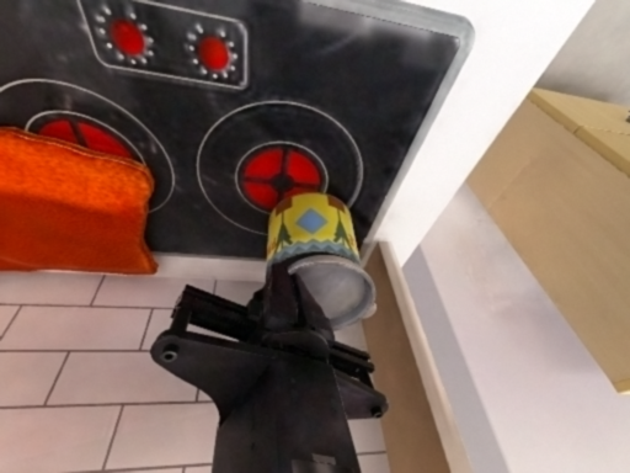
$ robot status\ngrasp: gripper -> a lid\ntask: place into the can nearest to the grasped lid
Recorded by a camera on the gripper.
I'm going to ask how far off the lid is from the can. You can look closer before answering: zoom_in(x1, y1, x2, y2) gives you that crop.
zoom_in(230, 200, 390, 360)
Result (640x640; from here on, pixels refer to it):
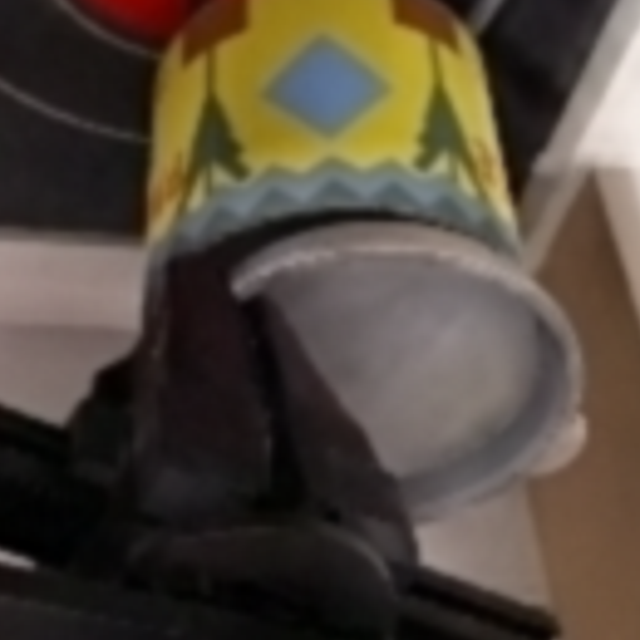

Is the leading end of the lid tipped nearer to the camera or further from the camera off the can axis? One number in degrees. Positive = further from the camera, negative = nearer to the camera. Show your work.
If it were straight, the lid would be seen about 60° from end-on
It's seen about 47° from end-on
Its back end leans 60 - 47 = 13° nearer to the camera, so its leading end points further from the camera
Answer: 13
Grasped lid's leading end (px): (368, 358)
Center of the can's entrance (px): (336, 322)
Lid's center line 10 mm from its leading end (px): (373, 406)
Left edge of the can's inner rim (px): (156, 337)
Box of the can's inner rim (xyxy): [153, 211, 515, 410]
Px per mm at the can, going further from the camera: 3.3
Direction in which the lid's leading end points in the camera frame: [-0.05, -0.59, 0.80]
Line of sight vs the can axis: 58°
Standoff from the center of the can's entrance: 6.6 mm
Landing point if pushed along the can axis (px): (365, 322)
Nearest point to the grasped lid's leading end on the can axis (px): (339, 358)
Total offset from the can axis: 4.7 mm
